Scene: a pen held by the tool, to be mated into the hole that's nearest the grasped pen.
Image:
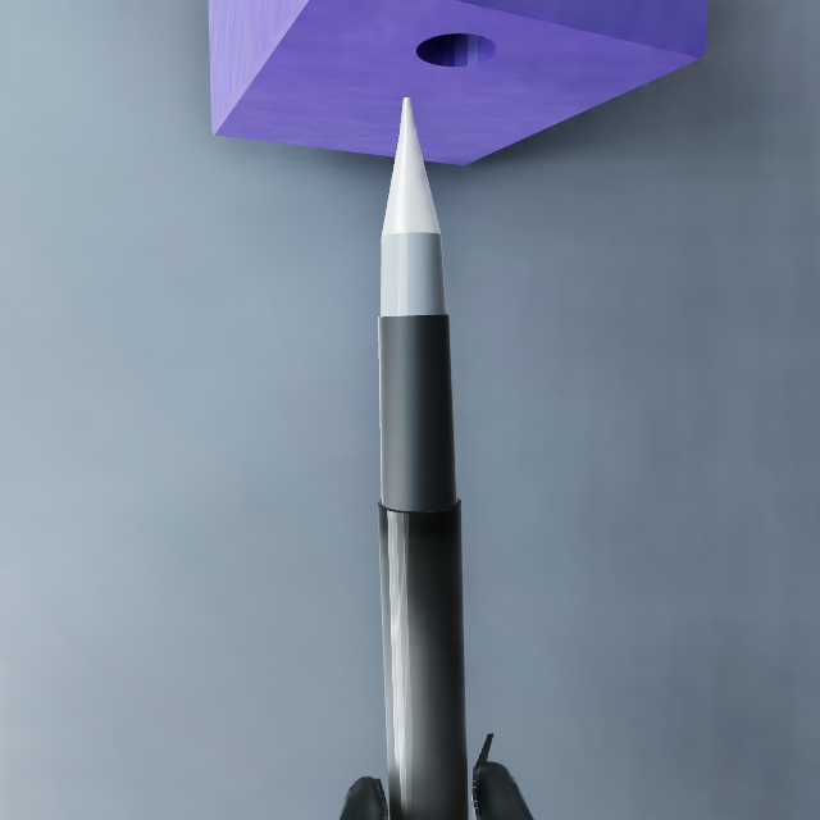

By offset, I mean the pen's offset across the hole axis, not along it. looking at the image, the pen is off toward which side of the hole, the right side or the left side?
the left side
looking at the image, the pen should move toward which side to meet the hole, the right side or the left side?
the right side
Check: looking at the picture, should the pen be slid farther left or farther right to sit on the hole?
Farther right
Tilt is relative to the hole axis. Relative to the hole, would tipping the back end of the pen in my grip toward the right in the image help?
No
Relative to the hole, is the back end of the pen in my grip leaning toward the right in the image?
Yes
